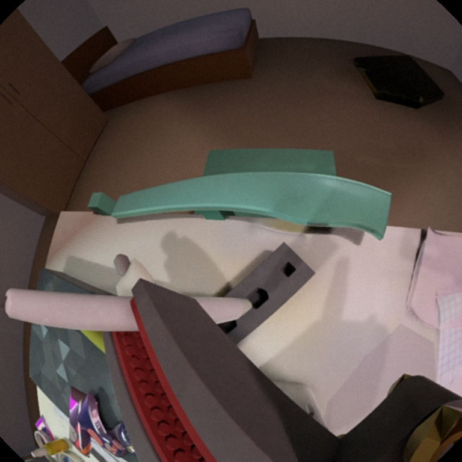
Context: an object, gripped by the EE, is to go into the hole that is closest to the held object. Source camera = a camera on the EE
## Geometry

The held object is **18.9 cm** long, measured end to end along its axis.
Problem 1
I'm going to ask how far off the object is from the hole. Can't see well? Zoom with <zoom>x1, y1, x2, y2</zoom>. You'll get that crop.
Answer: <zoom>200, 260, 300, 360</zoom>
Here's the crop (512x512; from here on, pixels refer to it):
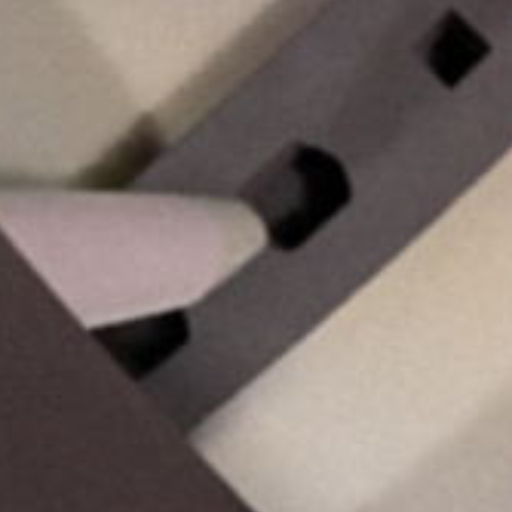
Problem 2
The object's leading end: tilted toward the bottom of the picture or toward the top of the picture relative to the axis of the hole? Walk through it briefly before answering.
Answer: Leading end at (237, 243)
50 mm back along its center line: (65, 263)
If it were straight, that would be at (153, 249)
The difference has a component of 15.1 px toward the bottom of the picture
At about 10.39 px/mm, that's 15.1 / 10.39 = 1.5 mm
Its rear end leans asin(1.5 / 50) = 2° that way, so its leading end points toward the top of the picture
Answer: up
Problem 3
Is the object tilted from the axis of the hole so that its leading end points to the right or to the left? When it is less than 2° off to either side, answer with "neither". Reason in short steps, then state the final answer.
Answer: Leading end at (237, 243)
50 mm back along its center line: (65, 263)
If it were straight, that would be at (153, 249)
The difference has a component of 91.0 px to the left
At about 10.18 px/mm, that's 91.0 / 10.18 = 8.9 mm
Its rear end leans asin(8.9 / 50) = 10° that way, so its leading end points to the right
Answer: right
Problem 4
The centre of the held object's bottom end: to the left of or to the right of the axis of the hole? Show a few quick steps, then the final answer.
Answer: Leading end at (237, 243), hole at (293, 195)
Gap along the axis ≈ 12.5 mm
Pushed straight in, it lands at (250, 242)
Its miss has a component of 43.4 px to the left
Scale that way ≈ 6.67 px/mm
Offset = 43.4 / 6.67 = 6.5 mm
Answer: left
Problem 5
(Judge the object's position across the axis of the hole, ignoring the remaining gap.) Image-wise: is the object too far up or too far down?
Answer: Too far down
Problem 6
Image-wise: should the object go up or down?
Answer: Up
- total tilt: 10°
